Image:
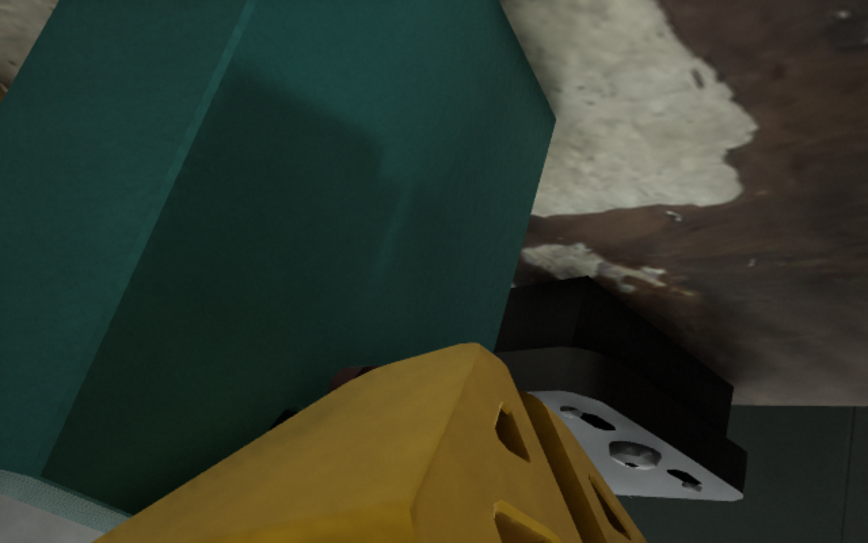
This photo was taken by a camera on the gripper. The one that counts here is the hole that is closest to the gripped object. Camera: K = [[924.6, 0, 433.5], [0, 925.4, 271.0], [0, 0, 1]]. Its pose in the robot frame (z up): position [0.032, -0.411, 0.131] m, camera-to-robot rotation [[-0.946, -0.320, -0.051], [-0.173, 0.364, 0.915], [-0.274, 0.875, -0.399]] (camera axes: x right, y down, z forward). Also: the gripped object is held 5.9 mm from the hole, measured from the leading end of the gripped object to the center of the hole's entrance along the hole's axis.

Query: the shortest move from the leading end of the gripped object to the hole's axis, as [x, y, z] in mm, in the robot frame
[-0.4, 0.6, 5.9]
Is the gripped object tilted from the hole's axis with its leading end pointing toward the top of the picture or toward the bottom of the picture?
Down
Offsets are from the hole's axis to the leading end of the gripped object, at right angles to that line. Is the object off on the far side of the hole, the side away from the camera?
Yes
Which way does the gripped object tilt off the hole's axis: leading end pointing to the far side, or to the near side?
Far side
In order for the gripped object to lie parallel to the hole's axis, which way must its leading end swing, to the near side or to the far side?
Near side
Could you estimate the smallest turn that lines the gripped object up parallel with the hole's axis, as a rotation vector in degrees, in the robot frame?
[-3, 4, -11]
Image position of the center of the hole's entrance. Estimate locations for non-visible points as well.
(291, 453)
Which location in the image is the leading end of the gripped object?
(352, 406)
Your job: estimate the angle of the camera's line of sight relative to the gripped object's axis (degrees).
48°
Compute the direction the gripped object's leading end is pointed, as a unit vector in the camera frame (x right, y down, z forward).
[-0.80, 0.11, 0.59]
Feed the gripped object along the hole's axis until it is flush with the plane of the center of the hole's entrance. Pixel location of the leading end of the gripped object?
(306, 399)
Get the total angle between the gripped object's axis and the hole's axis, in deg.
12°
